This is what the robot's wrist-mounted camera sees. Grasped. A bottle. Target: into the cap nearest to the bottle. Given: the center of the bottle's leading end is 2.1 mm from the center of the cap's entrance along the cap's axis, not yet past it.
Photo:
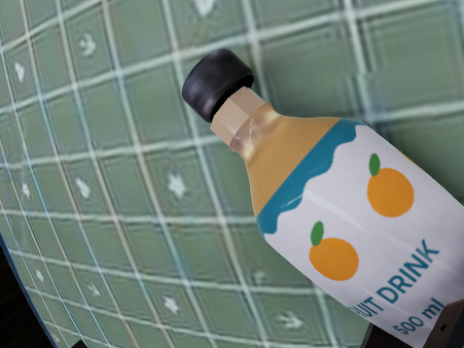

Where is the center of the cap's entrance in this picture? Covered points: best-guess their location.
(232, 98)
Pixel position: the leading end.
(229, 108)
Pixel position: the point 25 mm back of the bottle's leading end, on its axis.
(273, 146)
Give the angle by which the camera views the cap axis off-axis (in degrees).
73°
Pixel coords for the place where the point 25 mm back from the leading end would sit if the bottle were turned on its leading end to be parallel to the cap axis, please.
(272, 147)
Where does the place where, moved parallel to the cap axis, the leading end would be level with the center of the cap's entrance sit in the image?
(226, 104)
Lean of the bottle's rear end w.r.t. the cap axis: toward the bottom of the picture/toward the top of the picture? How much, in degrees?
up, 1°
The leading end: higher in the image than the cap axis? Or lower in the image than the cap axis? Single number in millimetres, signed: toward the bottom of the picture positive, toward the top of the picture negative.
3.7
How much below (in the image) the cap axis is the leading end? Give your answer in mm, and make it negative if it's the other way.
3.7
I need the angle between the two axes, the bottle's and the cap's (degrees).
1°
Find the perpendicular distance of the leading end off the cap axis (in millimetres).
3.7 mm
